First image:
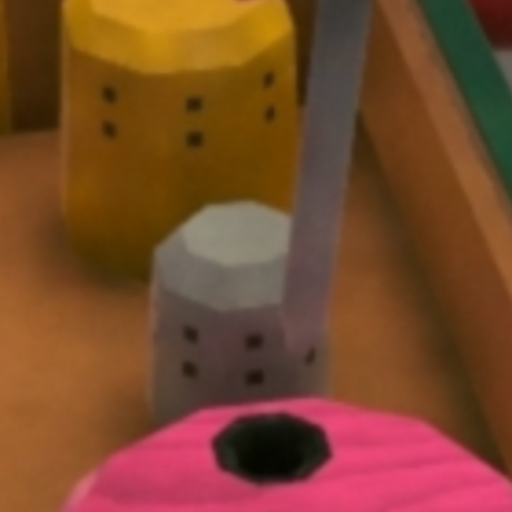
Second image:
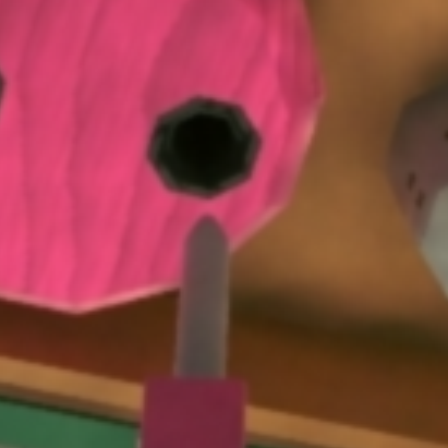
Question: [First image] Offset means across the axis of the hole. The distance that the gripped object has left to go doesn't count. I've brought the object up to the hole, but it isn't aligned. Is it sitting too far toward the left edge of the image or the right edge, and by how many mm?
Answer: The right edge, 2.2 mm
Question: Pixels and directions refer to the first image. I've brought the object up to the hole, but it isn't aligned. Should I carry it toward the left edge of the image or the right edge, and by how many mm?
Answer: The left edge, 2.2 mm
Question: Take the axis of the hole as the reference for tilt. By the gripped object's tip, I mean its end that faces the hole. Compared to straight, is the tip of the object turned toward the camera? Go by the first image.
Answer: No
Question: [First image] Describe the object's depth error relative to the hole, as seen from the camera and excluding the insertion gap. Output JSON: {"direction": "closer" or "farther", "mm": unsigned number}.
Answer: {"direction": "farther", "mm": 0.8}
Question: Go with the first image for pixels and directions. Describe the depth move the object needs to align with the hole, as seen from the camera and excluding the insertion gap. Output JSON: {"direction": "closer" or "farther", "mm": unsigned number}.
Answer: {"direction": "closer", "mm": 0.8}
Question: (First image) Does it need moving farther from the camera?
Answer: No.
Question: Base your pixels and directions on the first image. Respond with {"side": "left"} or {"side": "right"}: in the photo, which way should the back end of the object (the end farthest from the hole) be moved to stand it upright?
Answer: {"side": "left"}
